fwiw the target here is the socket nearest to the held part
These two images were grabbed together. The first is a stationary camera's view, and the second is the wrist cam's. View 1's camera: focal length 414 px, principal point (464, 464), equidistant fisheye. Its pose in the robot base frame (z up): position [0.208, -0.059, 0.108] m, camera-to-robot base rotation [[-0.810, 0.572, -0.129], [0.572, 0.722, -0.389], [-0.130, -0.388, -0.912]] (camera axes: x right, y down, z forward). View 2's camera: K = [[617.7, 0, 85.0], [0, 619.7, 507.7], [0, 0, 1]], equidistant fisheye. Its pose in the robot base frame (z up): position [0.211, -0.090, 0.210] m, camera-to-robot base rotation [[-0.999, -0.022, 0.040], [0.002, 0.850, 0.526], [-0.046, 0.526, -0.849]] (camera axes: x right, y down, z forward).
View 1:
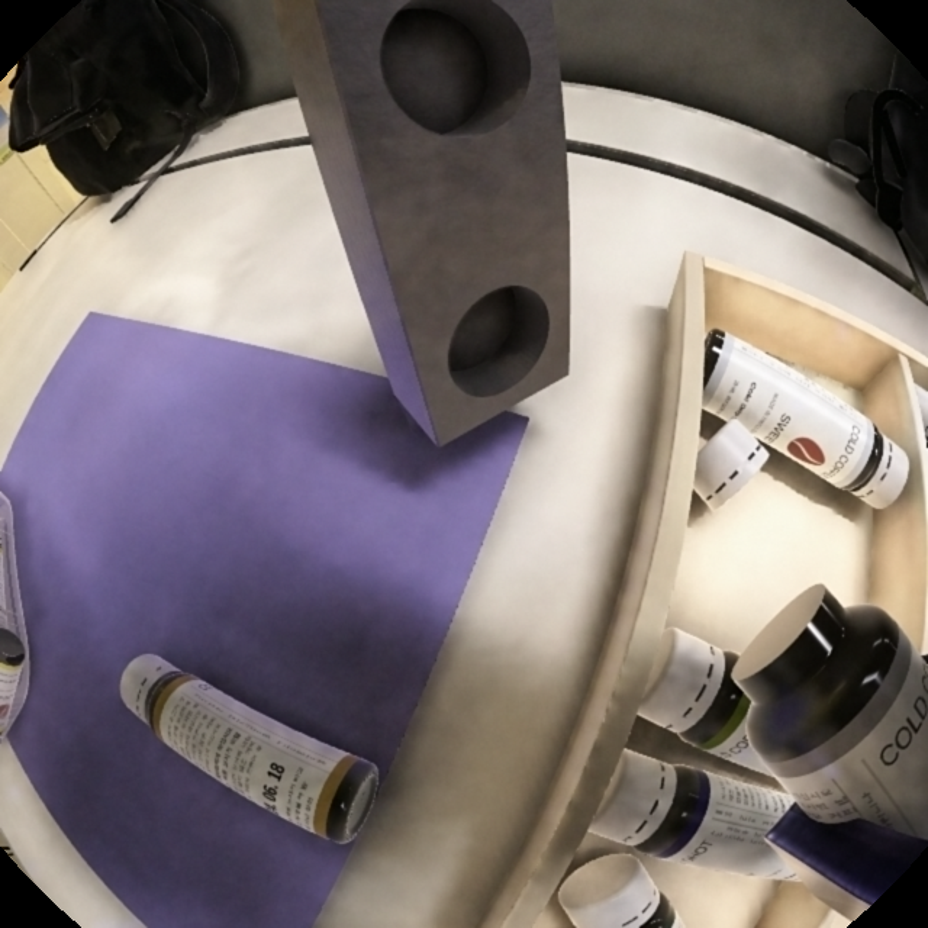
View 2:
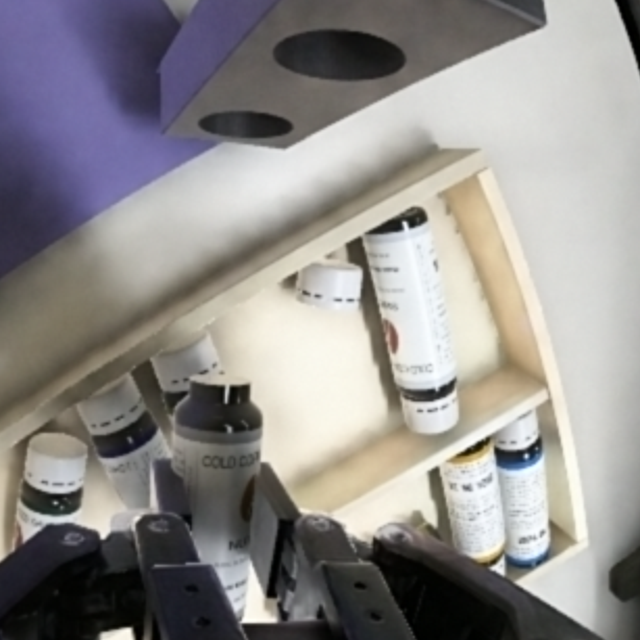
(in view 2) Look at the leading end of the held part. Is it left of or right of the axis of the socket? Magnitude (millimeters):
left, 5.4 mm
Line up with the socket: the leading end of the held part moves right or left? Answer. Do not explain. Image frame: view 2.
right
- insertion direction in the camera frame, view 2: [0.01, -0.95, -0.32]
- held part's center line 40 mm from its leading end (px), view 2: (212, 523)
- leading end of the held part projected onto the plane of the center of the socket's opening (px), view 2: (224, 121)
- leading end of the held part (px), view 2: (220, 379)
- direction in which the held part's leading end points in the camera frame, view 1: [-0.56, -0.64, 0.53]
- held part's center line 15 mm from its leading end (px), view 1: (841, 707)
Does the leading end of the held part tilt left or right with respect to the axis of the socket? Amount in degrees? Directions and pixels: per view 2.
0°
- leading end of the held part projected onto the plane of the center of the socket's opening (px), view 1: (476, 352)
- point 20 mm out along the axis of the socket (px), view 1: (572, 396)
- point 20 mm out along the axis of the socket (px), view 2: (246, 198)
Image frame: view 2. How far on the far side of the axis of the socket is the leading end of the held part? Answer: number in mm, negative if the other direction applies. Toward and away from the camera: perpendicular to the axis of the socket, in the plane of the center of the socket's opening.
-2.7
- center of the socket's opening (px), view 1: (502, 344)
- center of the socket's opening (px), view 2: (245, 125)
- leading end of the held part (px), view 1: (778, 632)
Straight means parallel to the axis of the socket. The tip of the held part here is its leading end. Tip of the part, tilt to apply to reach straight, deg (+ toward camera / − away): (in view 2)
-4°
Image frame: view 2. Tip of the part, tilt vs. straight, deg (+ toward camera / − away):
4°
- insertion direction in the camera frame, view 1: [-0.53, -0.61, 0.59]
